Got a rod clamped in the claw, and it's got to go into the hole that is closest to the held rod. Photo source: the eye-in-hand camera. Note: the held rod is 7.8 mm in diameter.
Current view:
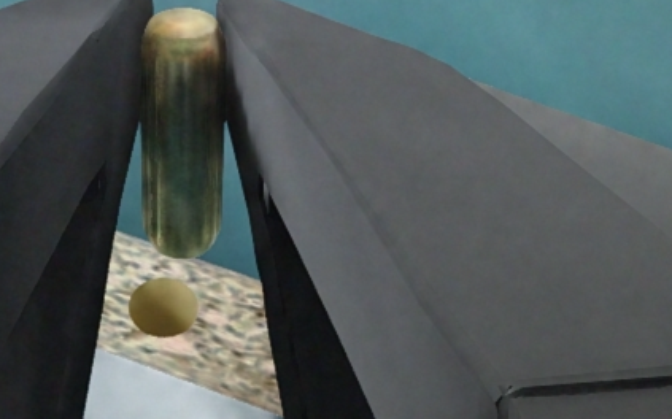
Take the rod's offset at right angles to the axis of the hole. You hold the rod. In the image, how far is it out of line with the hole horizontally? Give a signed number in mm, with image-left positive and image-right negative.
-1.8 mm
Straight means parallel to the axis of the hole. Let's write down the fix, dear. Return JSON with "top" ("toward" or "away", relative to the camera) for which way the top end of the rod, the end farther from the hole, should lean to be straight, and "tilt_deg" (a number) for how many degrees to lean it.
{"top": "toward", "tilt_deg": 15.4}
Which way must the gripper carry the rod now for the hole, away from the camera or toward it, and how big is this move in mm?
Away from the camera, 4.9 mm.
